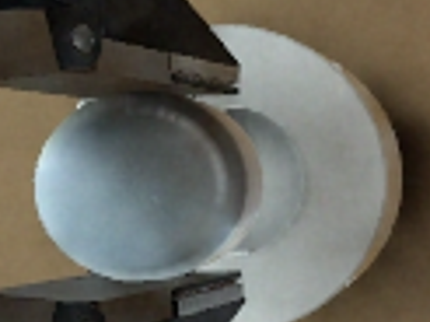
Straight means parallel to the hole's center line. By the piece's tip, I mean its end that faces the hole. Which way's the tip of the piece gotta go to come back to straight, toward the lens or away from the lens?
Toward
